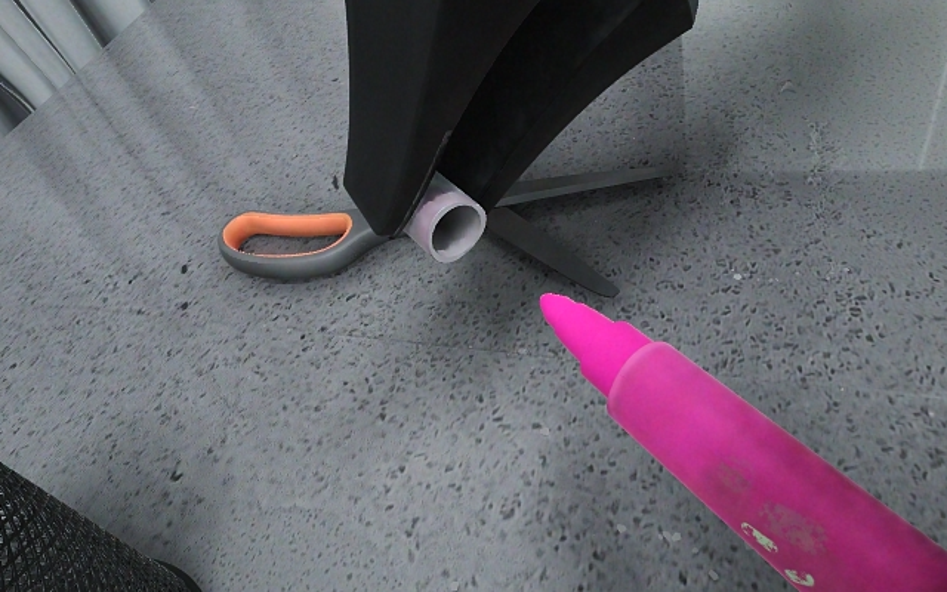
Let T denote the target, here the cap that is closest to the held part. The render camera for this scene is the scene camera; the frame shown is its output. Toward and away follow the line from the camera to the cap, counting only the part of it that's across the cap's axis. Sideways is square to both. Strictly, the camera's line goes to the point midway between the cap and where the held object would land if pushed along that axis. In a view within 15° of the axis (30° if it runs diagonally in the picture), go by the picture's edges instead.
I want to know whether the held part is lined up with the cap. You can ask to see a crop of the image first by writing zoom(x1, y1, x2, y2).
zoom(380, 130, 690, 440)
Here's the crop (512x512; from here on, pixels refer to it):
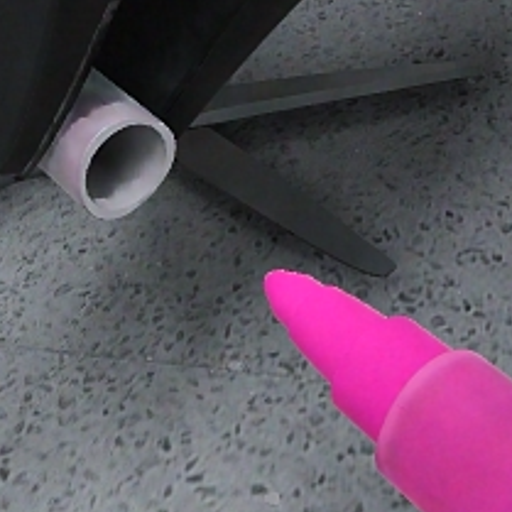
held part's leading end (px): (268, 277)
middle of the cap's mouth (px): (126, 167)
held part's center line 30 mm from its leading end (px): (469, 442)
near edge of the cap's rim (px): (99, 145)
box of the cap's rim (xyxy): [85, 124, 166, 209]
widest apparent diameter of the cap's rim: 97 px
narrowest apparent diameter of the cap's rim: 67 px
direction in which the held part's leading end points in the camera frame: [-0.56, -0.51, 0.66]
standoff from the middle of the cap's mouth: 30.0 mm
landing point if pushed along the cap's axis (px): (119, 150)
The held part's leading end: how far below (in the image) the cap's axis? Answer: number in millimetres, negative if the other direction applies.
-1.1
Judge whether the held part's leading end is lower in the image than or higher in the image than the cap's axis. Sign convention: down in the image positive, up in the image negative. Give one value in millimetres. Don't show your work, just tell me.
-1.1
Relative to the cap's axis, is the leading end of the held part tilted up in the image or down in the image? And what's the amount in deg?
down, 1°
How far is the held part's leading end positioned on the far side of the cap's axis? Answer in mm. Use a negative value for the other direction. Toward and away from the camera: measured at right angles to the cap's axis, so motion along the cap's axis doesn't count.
-3.0
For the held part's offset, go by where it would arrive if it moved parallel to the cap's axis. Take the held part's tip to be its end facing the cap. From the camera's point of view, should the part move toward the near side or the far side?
Toward the far side.
